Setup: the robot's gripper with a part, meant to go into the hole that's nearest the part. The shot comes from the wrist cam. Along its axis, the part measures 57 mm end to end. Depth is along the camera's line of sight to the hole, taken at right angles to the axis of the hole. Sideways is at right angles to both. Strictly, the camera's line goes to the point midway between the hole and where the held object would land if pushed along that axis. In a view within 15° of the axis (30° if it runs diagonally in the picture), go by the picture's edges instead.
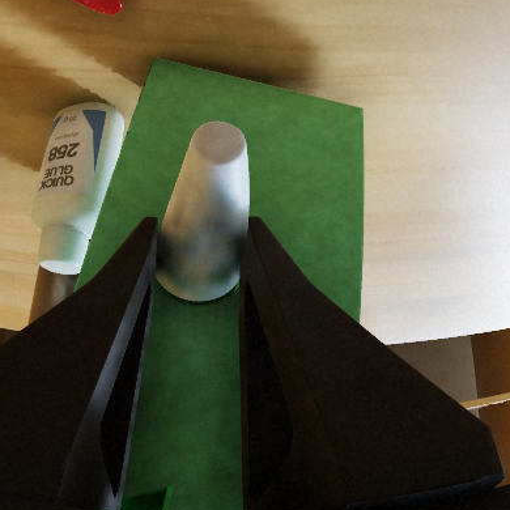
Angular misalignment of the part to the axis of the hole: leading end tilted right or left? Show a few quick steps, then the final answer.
Leading end at (197, 262)
50 mm back along its center line: (215, 161)
If it were straight, that would be at (236, 164)
The difference has a component of 20.9 px left
At about 5.8 px/mm, that's 20.9 / 5.8 = 3.6 mm
Its rear end leans asin(3.6 / 50) = 4° that way, so its leading end points right
Answer: Right

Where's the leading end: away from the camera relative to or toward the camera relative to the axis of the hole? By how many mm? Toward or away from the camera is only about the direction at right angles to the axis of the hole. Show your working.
Leading end at (197, 262), hole at (196, 258)
Gap along the axis ≈ 9.7 mm
Pushed straight in, it lands at (192, 273)
Its miss has a component of 15.5 px toward the camera
Scale that way ≈ 3.31 px/mm
Offset = 15.5 / 3.31 = 4.7 mm
Answer: Toward, 4.7 mm

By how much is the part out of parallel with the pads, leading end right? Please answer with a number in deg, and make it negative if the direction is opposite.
-1

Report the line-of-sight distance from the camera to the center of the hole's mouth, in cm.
14.1 cm

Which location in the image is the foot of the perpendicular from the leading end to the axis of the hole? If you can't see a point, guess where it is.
(201, 246)
